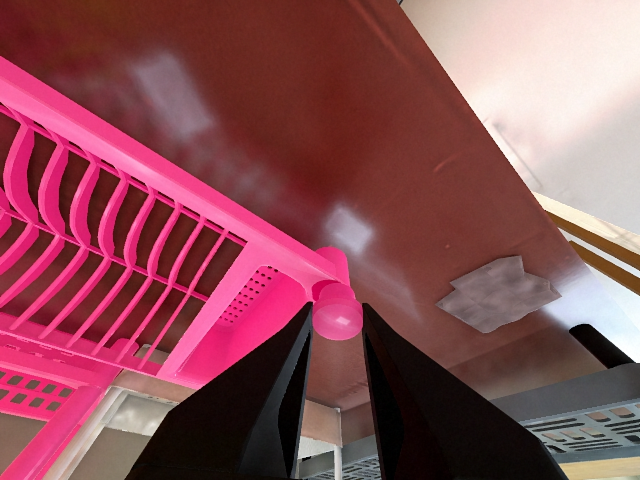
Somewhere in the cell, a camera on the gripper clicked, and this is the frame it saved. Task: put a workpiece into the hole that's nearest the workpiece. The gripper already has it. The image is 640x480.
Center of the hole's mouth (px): [328, 293]
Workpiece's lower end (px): [337, 297]
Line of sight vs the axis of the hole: 49°
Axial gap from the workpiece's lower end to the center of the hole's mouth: 2.9 mm
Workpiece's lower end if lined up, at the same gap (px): [328, 296]
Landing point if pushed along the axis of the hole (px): [336, 293]
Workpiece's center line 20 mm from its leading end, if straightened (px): [338, 326]
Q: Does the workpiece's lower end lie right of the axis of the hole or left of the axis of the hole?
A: Right
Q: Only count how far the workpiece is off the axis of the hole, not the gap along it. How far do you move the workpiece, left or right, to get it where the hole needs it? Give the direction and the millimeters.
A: 5.1 mm left
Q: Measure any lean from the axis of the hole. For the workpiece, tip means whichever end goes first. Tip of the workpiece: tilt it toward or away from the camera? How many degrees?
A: Toward, 7°
